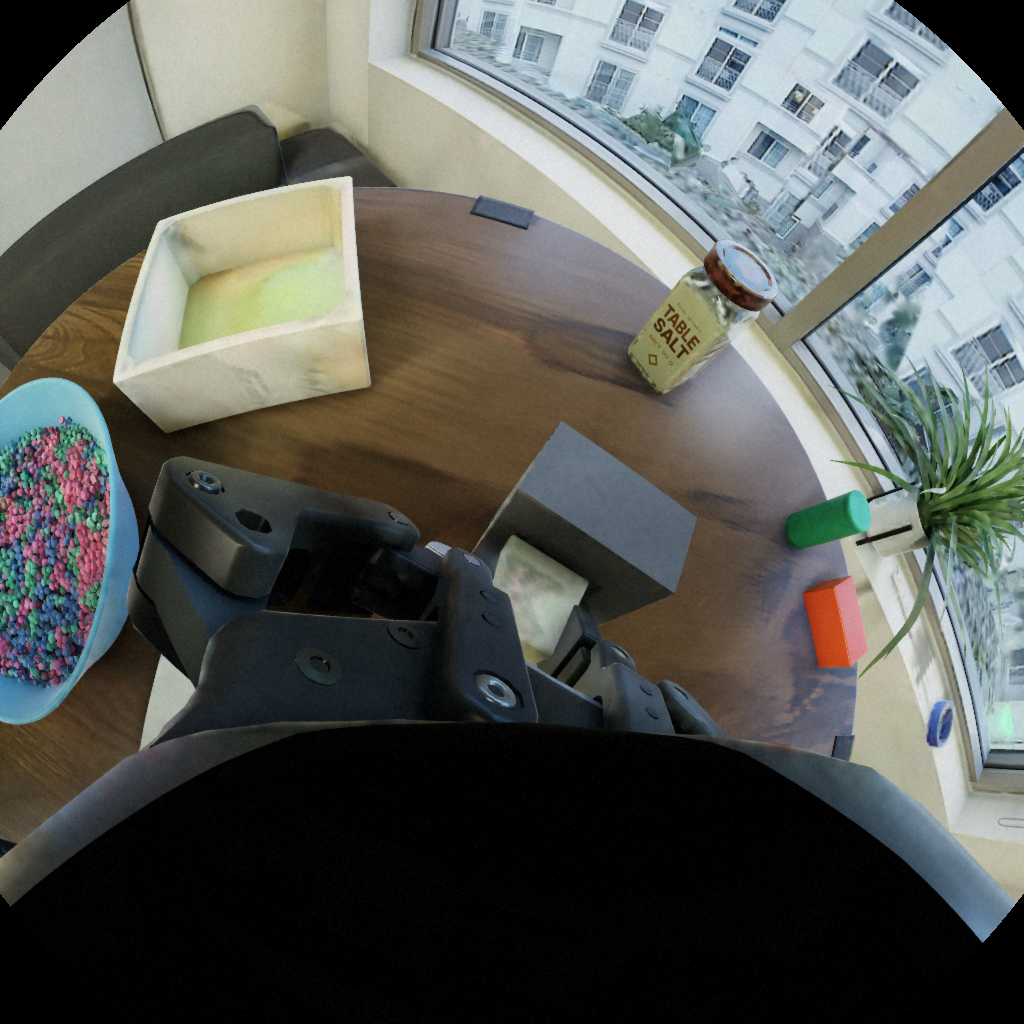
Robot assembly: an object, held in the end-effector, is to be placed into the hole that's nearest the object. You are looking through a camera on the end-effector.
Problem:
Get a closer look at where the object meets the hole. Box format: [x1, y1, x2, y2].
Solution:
[430, 460, 660, 690]
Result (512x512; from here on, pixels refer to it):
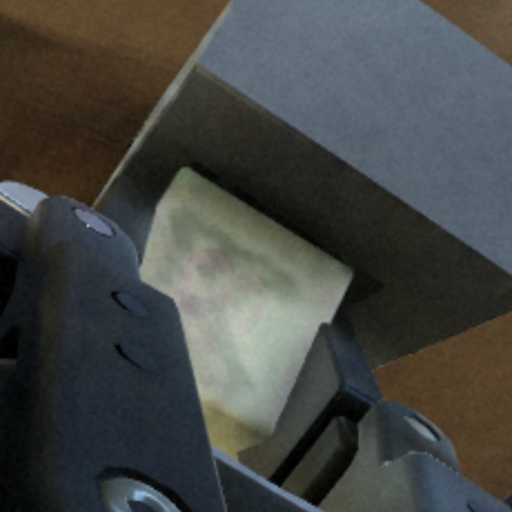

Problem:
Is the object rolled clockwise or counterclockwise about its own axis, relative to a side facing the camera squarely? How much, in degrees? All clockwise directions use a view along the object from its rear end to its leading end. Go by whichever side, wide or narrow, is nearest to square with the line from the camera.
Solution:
Clockwise, 6°

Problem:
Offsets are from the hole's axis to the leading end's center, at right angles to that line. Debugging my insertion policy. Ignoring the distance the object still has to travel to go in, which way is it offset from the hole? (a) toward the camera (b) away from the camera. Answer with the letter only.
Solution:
a

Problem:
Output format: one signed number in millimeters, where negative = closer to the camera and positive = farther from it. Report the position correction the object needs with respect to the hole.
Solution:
4.9

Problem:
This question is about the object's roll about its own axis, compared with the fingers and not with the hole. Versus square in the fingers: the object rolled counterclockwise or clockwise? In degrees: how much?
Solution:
Counterclockwise, 5°

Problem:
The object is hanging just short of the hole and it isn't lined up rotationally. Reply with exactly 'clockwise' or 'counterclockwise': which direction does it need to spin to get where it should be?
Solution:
clockwise

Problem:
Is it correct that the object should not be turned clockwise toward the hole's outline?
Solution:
No

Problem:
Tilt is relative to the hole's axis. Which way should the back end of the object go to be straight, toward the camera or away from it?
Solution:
Away from the camera, by 4°.

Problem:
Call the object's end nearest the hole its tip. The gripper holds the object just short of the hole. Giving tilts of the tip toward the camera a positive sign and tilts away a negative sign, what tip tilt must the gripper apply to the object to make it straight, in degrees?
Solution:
+4°
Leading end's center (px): x=237, y=257
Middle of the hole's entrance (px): x=248, y=259
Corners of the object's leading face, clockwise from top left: x=184, y=160, x=358, y=269, x=281, y=337, x=133, y=245
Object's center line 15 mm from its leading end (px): x=195, y=332
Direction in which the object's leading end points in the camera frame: [0.45, -0.68, 0.58]
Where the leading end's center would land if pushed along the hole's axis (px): x=245, y=242
